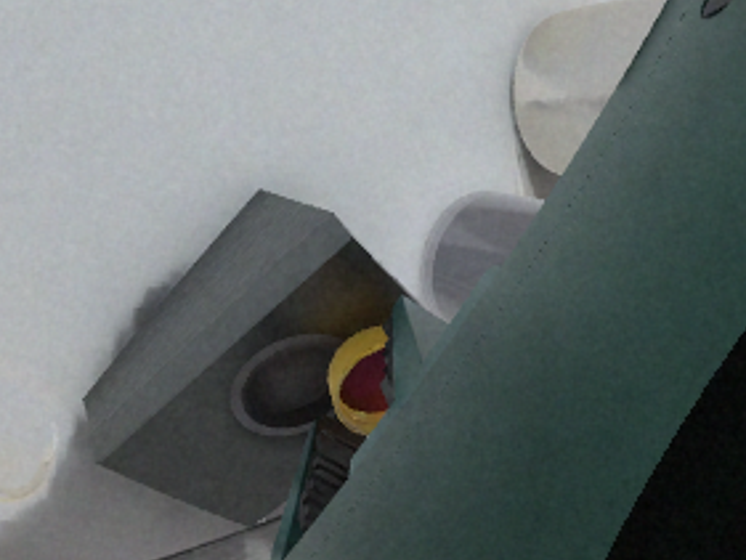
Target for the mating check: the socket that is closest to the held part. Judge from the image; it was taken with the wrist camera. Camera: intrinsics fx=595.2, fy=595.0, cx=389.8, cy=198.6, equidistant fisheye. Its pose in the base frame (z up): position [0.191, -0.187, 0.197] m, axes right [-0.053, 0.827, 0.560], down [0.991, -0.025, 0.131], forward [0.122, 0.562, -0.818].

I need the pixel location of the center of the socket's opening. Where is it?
(297, 388)

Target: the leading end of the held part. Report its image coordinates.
(376, 368)

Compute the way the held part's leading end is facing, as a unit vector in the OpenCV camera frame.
[-0.33, -0.28, 0.90]

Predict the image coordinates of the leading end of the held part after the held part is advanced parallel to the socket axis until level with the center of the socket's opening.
(370, 358)

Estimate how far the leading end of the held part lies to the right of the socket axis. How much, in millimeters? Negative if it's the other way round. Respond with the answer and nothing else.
19

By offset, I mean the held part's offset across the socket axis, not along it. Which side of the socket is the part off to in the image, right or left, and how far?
Right, 19 mm

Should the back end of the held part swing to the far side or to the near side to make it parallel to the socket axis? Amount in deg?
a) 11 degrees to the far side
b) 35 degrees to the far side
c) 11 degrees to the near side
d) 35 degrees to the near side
a

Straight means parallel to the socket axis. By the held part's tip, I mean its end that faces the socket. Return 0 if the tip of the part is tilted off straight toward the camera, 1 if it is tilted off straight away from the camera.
1

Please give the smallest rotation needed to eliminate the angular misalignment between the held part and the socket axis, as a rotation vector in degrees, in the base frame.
[-7, 8, 3]

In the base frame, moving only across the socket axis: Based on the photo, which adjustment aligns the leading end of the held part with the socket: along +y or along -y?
-y

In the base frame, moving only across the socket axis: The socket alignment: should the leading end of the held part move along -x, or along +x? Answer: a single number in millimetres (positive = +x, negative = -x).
6

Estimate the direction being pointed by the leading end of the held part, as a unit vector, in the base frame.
[-0.15, 0.24, -0.96]

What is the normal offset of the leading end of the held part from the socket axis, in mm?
19
